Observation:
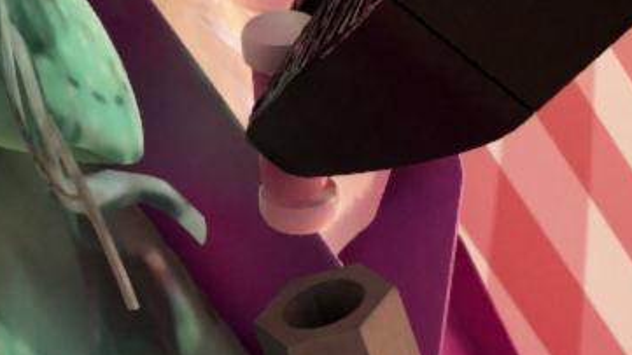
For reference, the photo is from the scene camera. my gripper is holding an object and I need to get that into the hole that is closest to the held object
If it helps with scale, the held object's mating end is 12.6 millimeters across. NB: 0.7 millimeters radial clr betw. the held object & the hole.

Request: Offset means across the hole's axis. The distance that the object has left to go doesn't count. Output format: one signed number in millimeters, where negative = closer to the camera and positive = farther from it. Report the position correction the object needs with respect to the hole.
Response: 1.1

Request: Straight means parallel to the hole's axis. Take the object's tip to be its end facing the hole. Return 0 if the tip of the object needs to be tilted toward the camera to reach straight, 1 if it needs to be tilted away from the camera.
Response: 0

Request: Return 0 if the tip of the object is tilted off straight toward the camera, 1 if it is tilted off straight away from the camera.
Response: 1

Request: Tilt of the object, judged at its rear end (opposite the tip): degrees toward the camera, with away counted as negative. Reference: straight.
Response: 6°

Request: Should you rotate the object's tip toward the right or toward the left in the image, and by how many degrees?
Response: Toward the right, 15°

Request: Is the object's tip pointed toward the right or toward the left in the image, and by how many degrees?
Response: Toward the left, 15°

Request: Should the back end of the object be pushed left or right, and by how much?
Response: Left, 15°

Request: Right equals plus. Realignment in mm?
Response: -1.4 mm

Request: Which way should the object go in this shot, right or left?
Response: It should go left.
